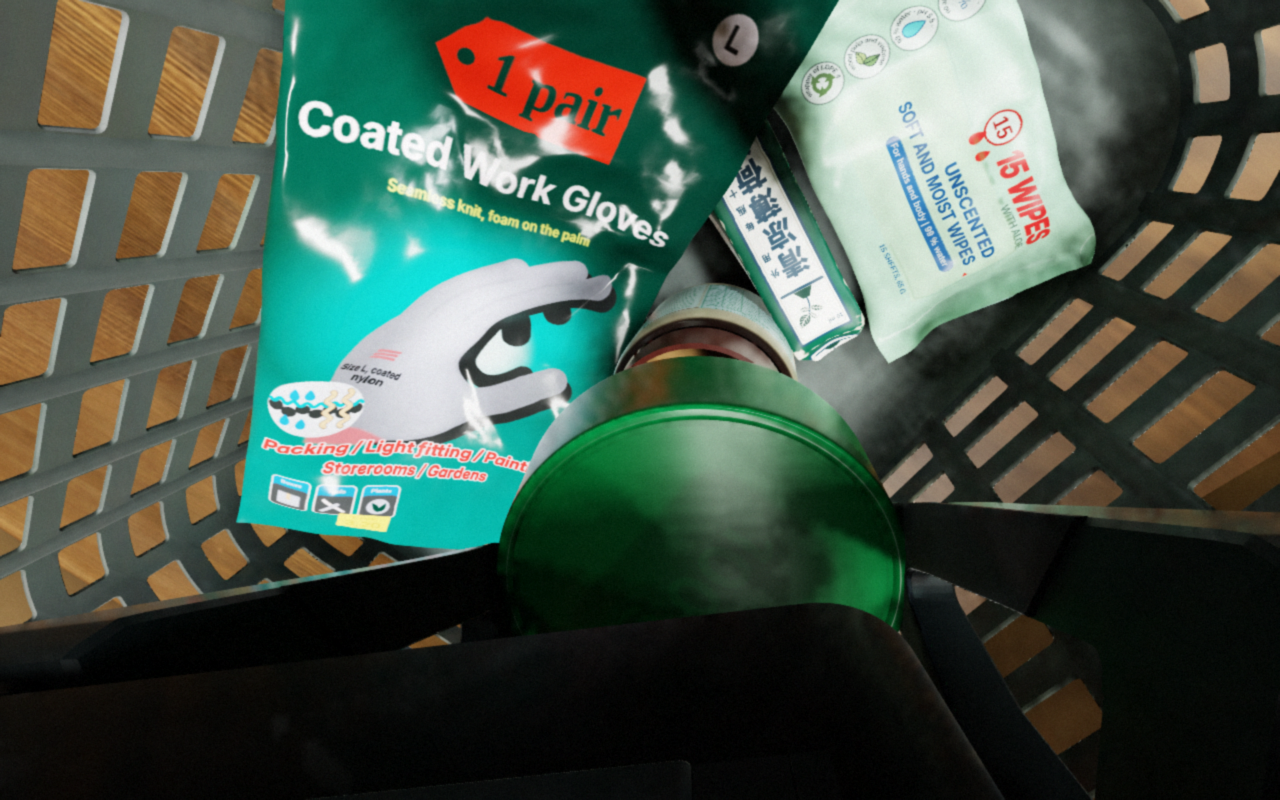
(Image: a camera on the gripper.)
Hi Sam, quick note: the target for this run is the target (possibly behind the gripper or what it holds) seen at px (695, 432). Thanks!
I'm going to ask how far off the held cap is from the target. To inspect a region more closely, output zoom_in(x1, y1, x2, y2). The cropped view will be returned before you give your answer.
zoom_in(480, 80, 1110, 710)
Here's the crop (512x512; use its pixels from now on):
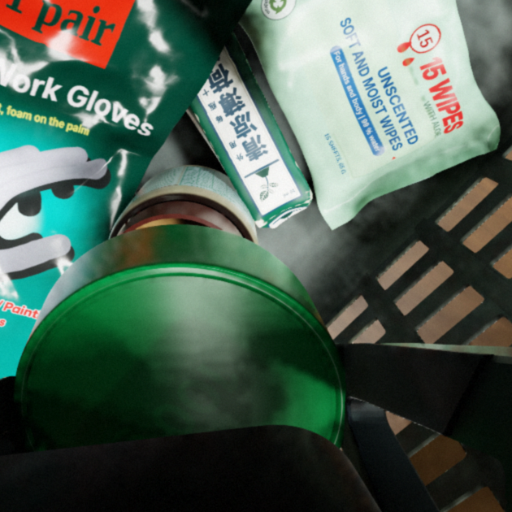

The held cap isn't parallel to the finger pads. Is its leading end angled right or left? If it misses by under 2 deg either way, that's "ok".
ok

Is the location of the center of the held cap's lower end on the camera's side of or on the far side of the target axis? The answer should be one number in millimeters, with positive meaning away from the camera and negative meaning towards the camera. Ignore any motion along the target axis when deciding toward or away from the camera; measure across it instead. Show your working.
Leading end at (175, 359), target at (175, 286)
Gap along the axis ≈ 76.6 mm
Pushed straight on, it lands at (195, 247)
Its miss has a component of 42.2 px towards the camera
Scale that way ≈ 2.4 px/mm
Offset = 42.2 / 2.4 = 17.6 mm
=> -17.6

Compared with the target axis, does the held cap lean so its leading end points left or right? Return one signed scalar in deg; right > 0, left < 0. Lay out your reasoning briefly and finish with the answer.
Leading end at (175, 359)
20 mm back along its center line: (177, 416)
If it were straight, that would be at (165, 414)
The difference has a component of 11.8 px right
At about 5.08 px/mm, that's 11.8 / 5.08 = 2.3 mm
Its rear end leans asin(2.3 / 20) = 7° that way, so its leading end points left
=> -7
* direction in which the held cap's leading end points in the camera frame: [0.07, -0.38, 0.92]
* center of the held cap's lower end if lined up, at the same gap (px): (144, 413)
